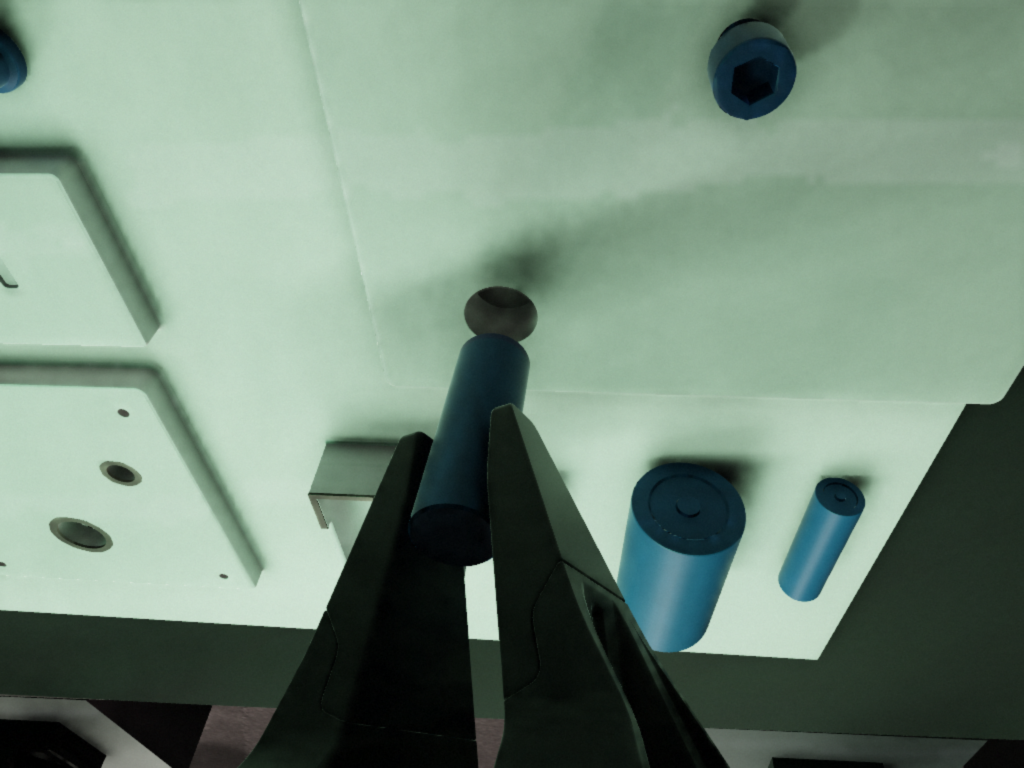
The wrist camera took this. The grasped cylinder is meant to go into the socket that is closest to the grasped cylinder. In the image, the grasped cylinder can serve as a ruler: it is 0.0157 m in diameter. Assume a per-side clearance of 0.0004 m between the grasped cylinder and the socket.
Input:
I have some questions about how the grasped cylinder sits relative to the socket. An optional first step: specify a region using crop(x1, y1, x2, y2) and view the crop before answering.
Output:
crop(290, 210, 680, 600)
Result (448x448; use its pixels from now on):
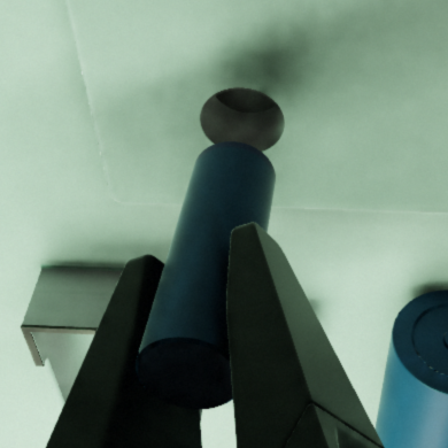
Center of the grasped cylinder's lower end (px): (234, 174)
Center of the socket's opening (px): (242, 122)
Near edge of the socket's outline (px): (247, 88)
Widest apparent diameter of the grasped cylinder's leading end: 83 px
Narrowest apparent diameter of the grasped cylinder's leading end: 65 px
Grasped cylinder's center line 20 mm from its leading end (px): (219, 243)
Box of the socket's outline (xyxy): [200, 88, 283, 153]
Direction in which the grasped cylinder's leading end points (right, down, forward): [0.12, -0.62, 0.78]
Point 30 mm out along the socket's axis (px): (226, 230)
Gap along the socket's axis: 13.4 mm
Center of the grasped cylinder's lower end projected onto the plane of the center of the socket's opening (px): (241, 129)
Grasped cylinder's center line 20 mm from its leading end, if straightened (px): (223, 252)
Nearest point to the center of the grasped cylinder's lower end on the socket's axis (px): (235, 167)
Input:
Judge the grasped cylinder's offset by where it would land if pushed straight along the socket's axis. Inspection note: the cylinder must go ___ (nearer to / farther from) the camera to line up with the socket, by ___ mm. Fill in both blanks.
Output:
Nearer to, 1.8 mm
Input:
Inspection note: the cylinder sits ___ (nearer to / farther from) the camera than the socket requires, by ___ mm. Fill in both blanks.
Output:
Farther from, 1.8 mm
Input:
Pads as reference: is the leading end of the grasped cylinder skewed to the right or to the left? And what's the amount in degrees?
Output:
0°
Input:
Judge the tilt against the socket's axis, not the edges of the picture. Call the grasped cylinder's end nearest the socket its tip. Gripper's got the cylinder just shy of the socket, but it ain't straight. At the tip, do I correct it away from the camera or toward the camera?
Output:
Toward
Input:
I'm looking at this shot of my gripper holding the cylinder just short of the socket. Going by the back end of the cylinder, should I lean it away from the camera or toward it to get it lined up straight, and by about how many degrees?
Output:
Away from the camera, 6°
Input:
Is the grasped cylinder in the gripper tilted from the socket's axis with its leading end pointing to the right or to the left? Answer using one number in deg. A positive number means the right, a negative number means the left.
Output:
3
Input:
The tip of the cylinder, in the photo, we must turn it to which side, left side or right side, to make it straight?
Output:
left
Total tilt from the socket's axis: 6°
